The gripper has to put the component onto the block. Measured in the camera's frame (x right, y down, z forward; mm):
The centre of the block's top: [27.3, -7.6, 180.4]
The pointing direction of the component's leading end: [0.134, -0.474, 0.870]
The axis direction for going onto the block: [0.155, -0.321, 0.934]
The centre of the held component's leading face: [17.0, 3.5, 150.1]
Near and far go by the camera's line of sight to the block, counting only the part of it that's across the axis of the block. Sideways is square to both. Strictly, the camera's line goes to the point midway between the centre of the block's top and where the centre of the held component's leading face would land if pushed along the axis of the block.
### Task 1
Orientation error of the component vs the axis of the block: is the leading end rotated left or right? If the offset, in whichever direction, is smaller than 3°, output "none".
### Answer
none

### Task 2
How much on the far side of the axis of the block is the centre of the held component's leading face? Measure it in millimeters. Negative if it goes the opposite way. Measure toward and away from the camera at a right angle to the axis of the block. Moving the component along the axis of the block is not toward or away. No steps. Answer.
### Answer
1

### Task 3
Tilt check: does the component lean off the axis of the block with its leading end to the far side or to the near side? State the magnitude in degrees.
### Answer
near side, 9°

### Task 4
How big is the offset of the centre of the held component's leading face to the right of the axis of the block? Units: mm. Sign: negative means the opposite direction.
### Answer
-5
